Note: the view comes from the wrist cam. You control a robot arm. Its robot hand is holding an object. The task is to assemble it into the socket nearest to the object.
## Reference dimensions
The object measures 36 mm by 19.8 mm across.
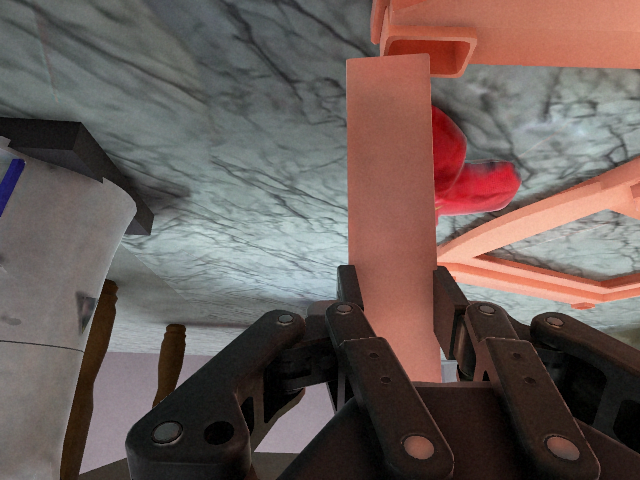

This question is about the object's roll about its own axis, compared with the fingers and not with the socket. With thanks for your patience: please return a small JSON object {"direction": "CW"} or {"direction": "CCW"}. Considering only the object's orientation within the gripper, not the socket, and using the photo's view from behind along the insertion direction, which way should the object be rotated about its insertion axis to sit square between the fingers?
{"direction": "CW"}
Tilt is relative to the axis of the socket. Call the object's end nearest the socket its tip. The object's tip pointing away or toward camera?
toward
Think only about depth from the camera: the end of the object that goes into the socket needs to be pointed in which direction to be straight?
Away from the camera
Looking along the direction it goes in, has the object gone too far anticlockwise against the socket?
Yes
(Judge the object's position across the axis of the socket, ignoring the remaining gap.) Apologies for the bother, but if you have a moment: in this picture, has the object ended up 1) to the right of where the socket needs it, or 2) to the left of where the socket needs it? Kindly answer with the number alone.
2
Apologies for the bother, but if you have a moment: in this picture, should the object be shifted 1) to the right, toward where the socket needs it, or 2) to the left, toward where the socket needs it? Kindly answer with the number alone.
1
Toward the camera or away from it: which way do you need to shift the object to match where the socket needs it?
Away
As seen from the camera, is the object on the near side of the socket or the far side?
near
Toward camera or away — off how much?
6.4 mm toward the camera.
